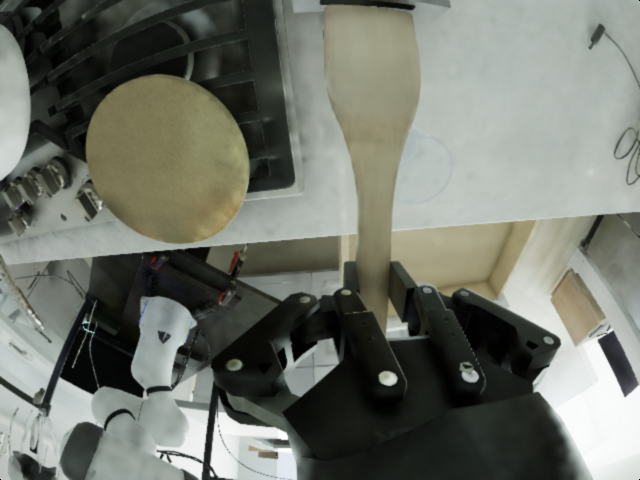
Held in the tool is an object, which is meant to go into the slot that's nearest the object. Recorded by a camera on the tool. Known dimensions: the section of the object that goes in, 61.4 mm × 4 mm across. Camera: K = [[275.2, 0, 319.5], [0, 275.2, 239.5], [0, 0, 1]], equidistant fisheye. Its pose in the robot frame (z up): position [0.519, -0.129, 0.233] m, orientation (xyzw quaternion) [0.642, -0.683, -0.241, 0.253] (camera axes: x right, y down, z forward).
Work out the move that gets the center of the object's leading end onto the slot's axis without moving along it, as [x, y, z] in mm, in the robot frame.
[-0.1, 0.1, -0.1]

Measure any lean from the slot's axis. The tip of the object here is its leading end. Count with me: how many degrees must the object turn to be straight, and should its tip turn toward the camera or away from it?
7.3 degrees, toward the camera.

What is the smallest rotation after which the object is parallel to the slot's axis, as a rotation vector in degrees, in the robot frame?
[1, -7, 2]

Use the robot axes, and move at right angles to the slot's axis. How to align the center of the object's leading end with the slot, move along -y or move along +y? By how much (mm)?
0 mm

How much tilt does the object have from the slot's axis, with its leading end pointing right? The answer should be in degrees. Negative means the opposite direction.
0.9

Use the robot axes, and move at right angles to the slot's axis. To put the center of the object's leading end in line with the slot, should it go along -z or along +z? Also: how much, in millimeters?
0 mm

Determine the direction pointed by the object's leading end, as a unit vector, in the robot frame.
[0.86, -0.06, -0.50]
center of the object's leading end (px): (369, 6)
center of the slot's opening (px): (368, 3)
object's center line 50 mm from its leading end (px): (373, 67)
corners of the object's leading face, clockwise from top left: (328, 3), (408, 10), (407, 12), (328, 5)
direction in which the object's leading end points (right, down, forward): [0.00, -0.98, -0.19]
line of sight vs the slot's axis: 58.9°
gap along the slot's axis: 3 mm
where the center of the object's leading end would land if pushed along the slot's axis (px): (368, 3)
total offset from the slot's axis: 0 mm
